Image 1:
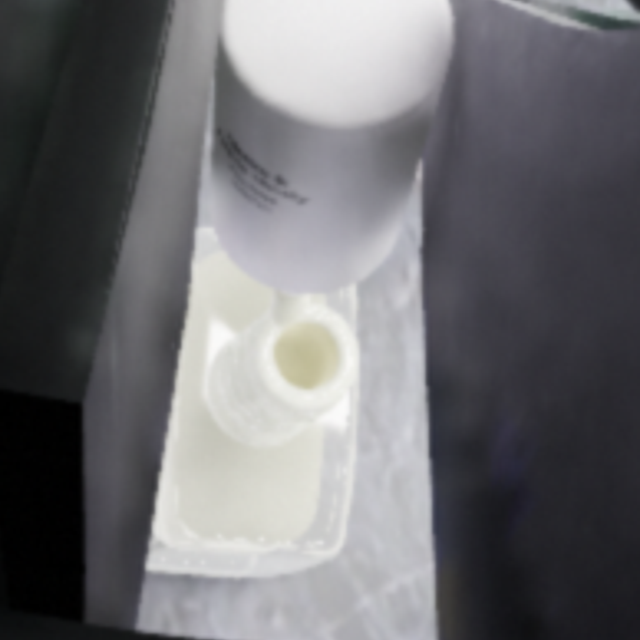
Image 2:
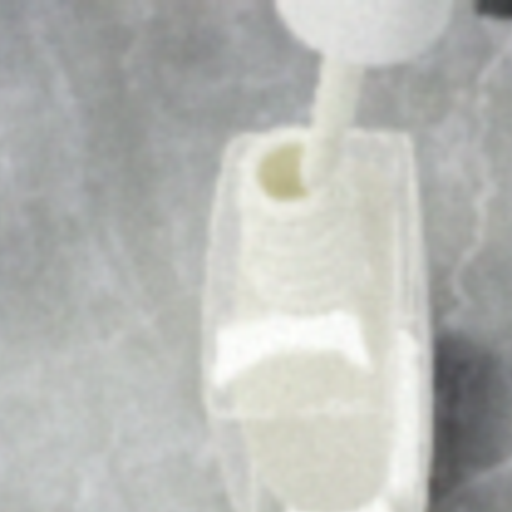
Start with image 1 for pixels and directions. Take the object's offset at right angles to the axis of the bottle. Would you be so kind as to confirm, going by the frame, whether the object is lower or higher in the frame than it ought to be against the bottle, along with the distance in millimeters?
Higher, 3 mm
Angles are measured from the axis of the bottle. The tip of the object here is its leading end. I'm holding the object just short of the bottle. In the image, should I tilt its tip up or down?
Up
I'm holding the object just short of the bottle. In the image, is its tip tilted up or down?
Down
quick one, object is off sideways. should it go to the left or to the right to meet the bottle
to the right
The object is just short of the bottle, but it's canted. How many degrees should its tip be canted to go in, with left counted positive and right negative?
+16°
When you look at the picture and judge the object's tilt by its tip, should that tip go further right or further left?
The tip should go further left.
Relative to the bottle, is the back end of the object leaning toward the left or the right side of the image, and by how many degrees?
Toward the left side, 16 degrees
